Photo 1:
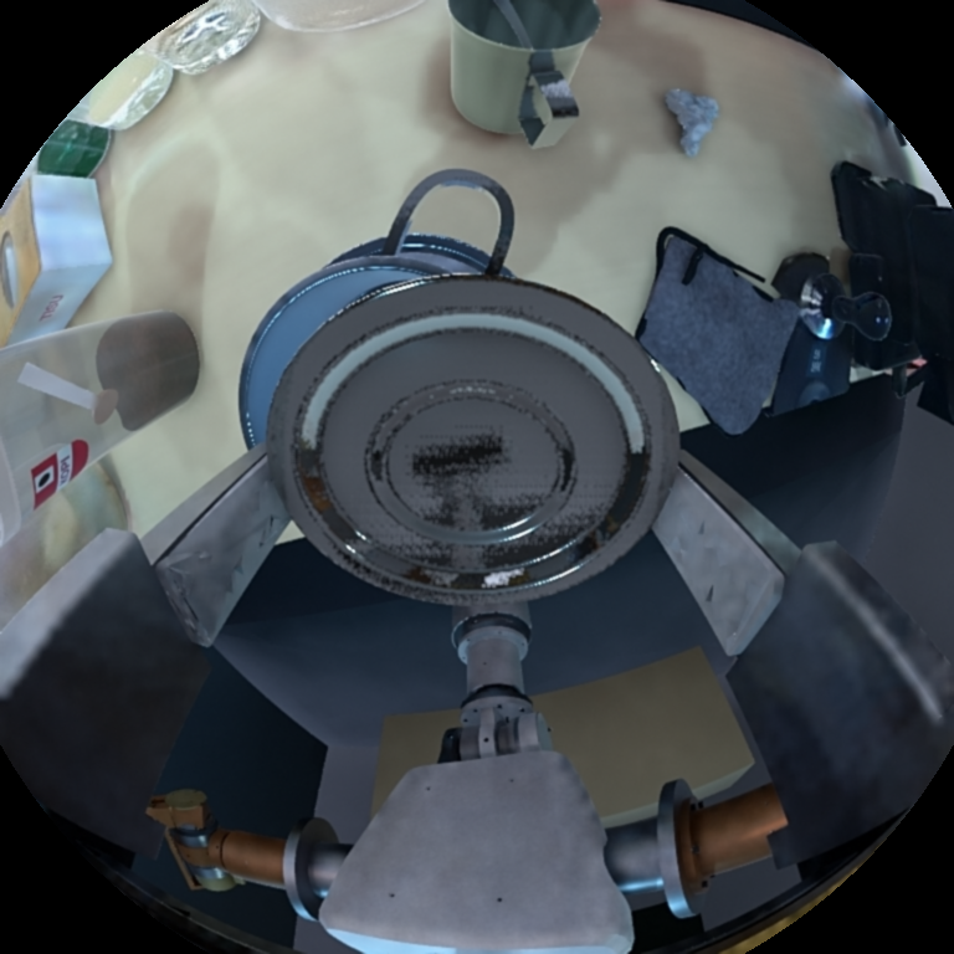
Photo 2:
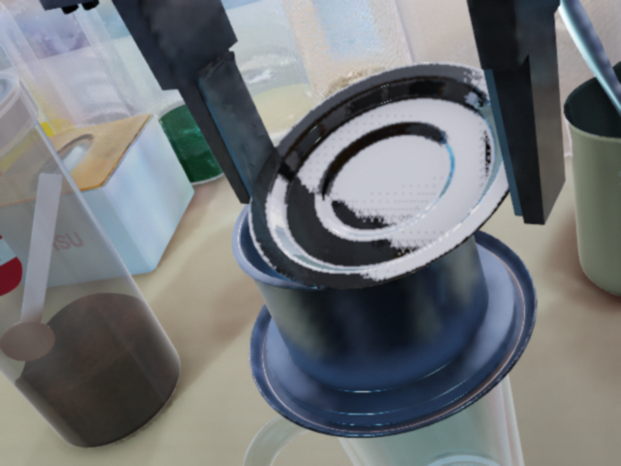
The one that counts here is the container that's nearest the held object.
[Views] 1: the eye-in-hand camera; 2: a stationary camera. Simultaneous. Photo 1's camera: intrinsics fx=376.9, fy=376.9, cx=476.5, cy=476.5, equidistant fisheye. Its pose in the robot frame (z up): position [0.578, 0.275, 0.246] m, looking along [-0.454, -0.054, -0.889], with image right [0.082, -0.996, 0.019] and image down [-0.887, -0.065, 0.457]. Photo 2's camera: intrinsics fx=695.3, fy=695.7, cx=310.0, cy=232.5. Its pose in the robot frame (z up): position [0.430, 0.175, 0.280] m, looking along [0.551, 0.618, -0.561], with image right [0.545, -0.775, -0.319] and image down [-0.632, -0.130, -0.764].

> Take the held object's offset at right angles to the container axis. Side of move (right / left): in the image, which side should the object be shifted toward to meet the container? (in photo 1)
Left

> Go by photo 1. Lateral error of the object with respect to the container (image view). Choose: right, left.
Right

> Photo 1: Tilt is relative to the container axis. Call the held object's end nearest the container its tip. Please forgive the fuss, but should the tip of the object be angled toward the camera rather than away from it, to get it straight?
No

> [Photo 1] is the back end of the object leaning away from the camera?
yes

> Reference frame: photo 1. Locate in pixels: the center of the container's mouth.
[377, 423]

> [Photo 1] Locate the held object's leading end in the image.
[472, 471]

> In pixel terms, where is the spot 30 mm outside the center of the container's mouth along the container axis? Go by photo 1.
[332, 492]

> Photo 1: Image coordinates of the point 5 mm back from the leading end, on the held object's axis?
[471, 489]

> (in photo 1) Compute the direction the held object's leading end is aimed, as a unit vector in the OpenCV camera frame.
[0.01, -0.65, 0.76]

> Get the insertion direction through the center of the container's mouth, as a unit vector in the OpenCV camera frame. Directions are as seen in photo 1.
[-0.02, -0.46, 0.89]

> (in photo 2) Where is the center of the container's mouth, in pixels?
[344, 203]

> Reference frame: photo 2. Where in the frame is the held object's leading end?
[387, 183]

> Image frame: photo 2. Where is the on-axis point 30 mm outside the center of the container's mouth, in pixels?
[311, 113]

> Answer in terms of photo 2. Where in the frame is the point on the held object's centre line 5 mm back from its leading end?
[379, 170]

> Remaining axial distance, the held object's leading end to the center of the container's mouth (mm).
12 mm

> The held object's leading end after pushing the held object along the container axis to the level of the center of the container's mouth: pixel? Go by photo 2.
[399, 219]

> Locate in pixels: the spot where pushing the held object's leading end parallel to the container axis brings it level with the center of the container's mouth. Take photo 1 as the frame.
[471, 446]

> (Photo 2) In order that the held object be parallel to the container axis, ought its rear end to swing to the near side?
no

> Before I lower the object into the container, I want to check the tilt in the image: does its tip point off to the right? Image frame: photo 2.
Yes

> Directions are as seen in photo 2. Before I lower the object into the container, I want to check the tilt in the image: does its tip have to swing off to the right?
No
